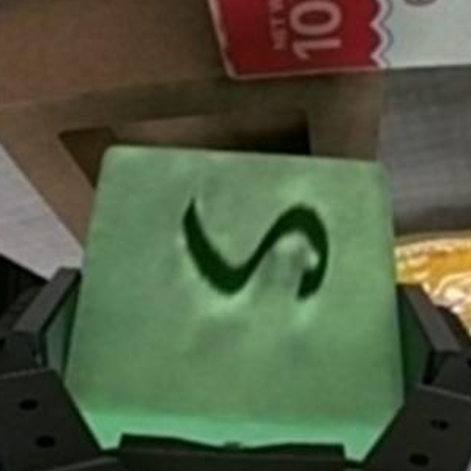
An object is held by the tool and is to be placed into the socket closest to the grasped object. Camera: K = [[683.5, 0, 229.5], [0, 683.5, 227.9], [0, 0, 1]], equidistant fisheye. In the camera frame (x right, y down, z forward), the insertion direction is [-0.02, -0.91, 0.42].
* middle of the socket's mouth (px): (200, 178)
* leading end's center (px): (243, 228)
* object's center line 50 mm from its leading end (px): (235, 392)
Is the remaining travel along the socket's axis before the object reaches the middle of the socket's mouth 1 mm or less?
no
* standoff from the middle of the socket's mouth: 24.8 mm
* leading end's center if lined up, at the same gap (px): (201, 249)
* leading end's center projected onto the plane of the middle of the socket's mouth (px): (240, 154)
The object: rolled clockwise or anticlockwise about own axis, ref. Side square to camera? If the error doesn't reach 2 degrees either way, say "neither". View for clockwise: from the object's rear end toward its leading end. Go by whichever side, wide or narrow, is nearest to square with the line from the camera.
neither
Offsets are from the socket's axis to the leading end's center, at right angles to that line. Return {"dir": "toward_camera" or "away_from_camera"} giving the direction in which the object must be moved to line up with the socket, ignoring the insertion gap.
{"dir": "away_from_camera"}
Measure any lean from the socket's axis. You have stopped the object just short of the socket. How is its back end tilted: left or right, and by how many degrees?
Left, 4°
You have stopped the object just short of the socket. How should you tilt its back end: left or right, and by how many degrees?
Right, 4°
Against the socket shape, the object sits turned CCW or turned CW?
CW
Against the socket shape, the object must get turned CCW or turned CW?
CCW
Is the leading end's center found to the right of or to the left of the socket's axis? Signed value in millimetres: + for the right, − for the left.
12.5
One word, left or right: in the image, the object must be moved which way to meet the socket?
left
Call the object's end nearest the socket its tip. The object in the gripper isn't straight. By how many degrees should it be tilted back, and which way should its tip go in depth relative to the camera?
10°, tip toward the camera
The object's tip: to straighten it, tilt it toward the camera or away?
Toward, by 10°.
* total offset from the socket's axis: 19.1 mm
